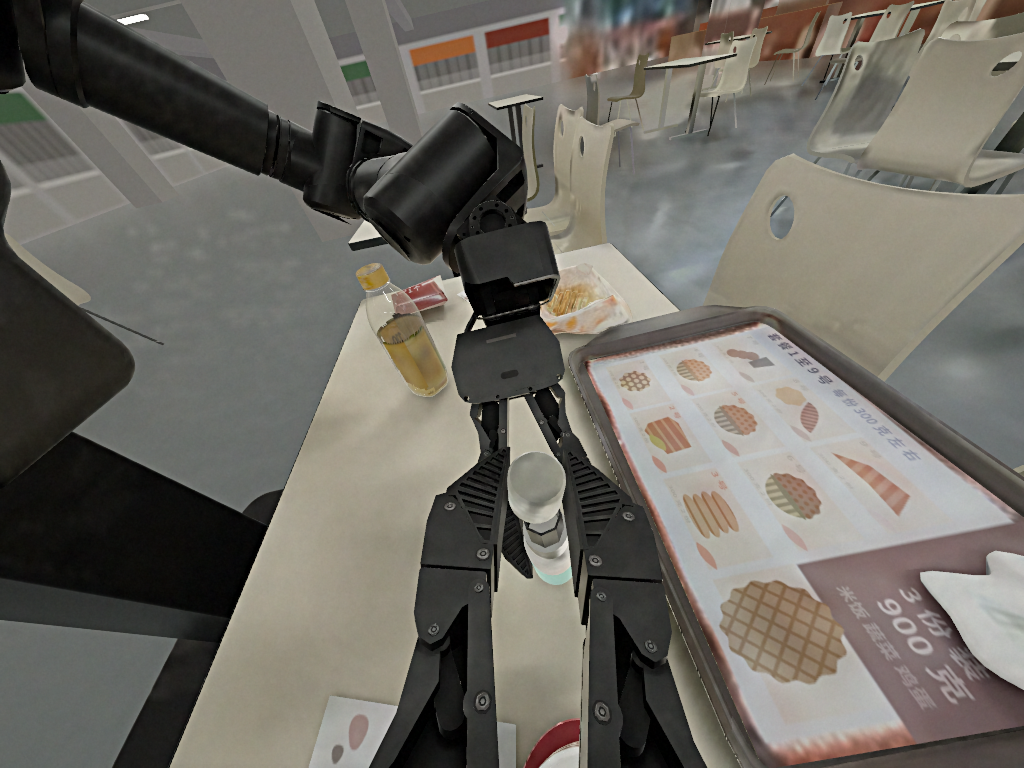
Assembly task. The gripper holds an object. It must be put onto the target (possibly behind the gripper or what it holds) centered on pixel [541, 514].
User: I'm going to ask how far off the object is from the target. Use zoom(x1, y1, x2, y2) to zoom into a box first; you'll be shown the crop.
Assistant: zoom(490, 420, 600, 530)
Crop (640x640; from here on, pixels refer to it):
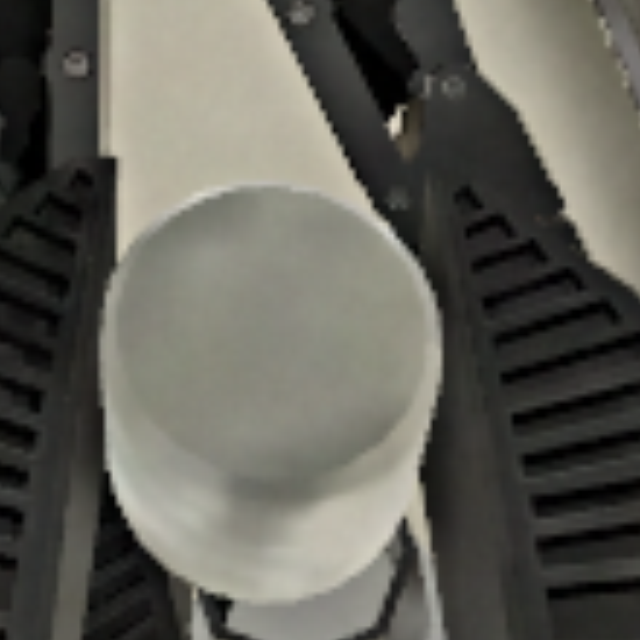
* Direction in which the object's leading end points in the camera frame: [0.02, 0.67, 0.74]
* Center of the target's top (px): (297, 547)
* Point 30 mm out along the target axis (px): (260, 424)
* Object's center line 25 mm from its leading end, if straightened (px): (224, 321)
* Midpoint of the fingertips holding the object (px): (266, 283)
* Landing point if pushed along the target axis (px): (285, 523)
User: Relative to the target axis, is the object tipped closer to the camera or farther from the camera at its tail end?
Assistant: Closer
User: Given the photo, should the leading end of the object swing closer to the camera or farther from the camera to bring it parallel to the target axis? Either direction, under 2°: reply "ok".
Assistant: Closer
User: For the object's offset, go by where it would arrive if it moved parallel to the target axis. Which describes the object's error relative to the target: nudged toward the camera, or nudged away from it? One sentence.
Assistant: It's nudged away from the camera.
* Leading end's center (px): (260, 442)
